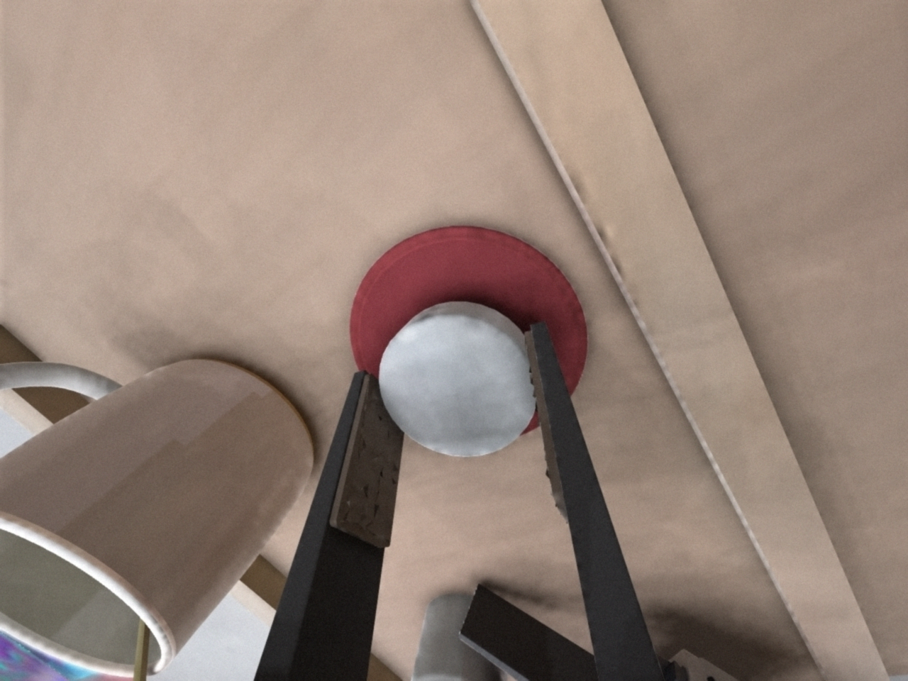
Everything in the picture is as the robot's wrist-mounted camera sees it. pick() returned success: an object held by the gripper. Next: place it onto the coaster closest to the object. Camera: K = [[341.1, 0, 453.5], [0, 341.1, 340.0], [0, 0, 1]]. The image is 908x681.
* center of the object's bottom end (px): (462, 370)
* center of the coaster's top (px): (462, 350)
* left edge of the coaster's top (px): (349, 316)
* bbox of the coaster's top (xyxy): [349, 225, 587, 443]
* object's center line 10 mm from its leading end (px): (457, 383)
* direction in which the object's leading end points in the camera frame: [0.19, -0.36, 0.91]

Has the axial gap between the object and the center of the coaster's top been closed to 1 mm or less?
no
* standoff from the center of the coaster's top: 11.3 mm
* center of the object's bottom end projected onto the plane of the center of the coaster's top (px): (466, 355)
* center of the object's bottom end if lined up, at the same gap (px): (457, 365)
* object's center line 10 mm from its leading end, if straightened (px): (458, 385)

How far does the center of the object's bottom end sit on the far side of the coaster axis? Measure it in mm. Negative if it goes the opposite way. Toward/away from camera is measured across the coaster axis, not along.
1.3

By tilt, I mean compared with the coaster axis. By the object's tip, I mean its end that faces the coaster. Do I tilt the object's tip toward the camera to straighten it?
Yes.

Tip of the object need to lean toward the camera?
Yes

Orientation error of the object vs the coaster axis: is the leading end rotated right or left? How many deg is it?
2 degrees right
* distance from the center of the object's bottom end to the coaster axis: 2.5 mm
